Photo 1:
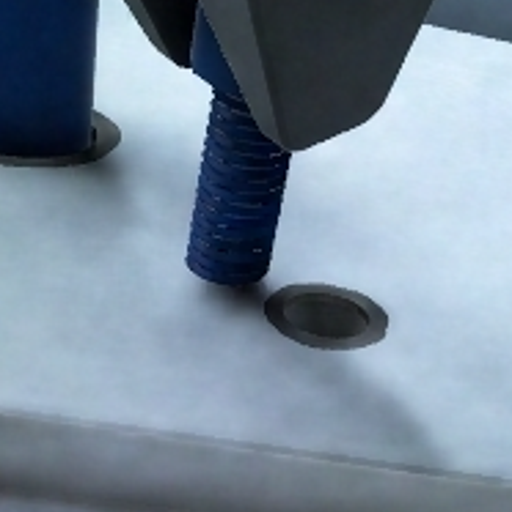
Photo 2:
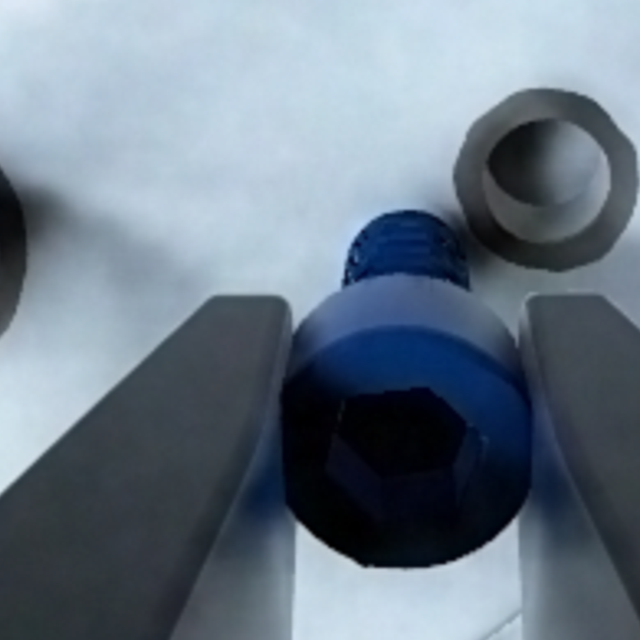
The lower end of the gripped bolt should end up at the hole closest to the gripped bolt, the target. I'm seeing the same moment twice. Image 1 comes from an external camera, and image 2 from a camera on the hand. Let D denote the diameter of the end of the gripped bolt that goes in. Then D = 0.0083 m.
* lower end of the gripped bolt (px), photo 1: (227, 264)
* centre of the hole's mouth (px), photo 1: (327, 315)
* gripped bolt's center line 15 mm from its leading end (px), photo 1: (251, 130)
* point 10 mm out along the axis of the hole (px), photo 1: (342, 227)
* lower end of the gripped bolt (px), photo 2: (407, 265)
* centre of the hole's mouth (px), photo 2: (547, 182)
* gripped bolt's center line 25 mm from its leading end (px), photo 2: (405, 424)
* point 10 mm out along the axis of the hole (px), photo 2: (552, 222)
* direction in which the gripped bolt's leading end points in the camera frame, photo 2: [0.01, -0.30, 0.95]
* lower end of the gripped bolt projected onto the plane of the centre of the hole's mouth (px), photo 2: (409, 255)
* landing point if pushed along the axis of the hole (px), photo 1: (225, 283)

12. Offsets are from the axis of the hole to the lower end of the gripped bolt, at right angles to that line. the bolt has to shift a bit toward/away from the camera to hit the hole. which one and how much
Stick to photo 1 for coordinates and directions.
toward, 3.2 mm

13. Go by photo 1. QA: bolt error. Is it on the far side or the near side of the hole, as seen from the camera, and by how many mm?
Far side, 3.2 mm

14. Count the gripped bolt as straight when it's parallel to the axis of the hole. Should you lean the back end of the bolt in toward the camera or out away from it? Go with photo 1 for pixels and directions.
away

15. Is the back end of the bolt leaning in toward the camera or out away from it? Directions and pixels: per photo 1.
toward

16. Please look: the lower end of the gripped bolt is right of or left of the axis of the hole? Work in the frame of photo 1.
left

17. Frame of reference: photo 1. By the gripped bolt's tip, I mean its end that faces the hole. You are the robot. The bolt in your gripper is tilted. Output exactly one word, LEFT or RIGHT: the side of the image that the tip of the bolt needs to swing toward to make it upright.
RIGHT

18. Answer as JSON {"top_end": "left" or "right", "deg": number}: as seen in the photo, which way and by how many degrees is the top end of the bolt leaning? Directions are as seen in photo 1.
{"top_end": "right", "deg": 3}

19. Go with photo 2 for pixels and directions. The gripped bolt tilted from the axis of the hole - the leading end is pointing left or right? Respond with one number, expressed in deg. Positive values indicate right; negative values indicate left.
-4
